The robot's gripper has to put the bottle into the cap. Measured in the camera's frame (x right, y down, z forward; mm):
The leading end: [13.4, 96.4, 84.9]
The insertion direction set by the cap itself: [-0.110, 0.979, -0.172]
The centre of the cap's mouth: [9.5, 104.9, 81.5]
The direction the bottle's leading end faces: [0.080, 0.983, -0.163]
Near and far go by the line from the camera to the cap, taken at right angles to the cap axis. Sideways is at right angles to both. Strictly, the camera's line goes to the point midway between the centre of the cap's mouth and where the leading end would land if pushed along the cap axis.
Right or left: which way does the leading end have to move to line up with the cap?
left
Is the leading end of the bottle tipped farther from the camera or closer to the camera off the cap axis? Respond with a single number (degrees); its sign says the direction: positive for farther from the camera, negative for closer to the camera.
3
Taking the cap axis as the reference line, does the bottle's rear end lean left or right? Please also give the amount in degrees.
left, 11°
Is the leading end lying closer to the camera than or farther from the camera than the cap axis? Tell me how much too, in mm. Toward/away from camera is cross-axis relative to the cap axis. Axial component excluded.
farther, 2 mm
